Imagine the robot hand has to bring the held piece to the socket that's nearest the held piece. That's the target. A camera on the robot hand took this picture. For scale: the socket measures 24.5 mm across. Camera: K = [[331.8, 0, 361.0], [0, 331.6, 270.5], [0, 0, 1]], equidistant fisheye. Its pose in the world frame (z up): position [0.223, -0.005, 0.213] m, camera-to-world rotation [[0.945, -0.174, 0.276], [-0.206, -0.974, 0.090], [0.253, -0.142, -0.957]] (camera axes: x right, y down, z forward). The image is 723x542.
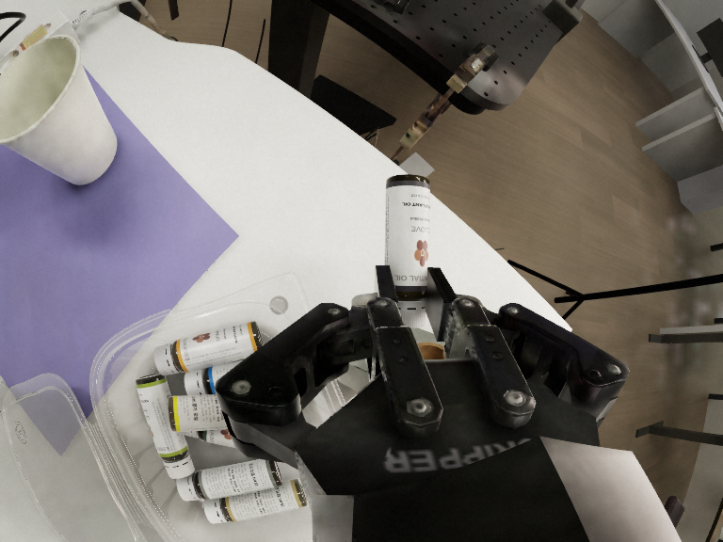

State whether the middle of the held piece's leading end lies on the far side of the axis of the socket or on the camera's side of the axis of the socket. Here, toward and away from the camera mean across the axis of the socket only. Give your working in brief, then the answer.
Leading end at [405, 325], socket at [428, 358]
Gap along the axis ≈ 27.3 mm
Pushed straight in, it lands at [403, 362]
Its miss has a component of 6.5 px towards the camera
Scale that way ≈ 1.13 px/mm
Offset = 6.5 / 1.13 = 5.8 mm
So: Camera's side
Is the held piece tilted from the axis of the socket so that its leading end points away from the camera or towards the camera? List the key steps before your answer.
If it were straight, the held piece would be seen about 54° from end-on
It's seen about 79° from end-on
Its tail end leans 79 - 54 = 25° away from the camera, so its leading end points towards the camera
So: Towards
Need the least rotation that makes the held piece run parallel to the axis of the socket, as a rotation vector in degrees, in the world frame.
[23, -6, 9]
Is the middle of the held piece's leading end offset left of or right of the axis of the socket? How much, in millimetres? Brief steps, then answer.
Leading end at [405, 325], socket at [428, 358]
Gap along the axis ≈ 27.3 mm
Pushed straight in, it lands at [403, 362]
Its miss has a component of 24.9 px left
Scale that way ≈ 1.7 px/mm
Offset = 24.9 / 1.7 = 14.6 mm
So: 14.6 mm left
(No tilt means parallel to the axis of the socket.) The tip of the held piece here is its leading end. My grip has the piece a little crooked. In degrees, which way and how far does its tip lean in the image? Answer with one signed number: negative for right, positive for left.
-2°
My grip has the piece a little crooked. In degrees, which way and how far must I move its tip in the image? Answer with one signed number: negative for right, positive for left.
2°
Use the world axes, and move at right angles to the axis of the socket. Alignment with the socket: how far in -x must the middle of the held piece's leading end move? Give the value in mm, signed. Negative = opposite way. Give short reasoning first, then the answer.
Move right ≈ 14.6 mm, along [0.87, -0.27, 0.42]
Move away from the camera ≈ 5.7 mm, along [0.50, 0.48, -0.73]
x: 14.6 × 0.87 + 5.7 × 0.5 = 15.6 mm
So: -15.6
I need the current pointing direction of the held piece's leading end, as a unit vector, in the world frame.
[-0.18, -0.97, -0.17]
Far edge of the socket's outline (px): [429, 345]
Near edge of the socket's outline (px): [427, 372]
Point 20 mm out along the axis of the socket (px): [431, 331]
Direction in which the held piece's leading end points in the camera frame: [-0.02, 1.00, 0.03]
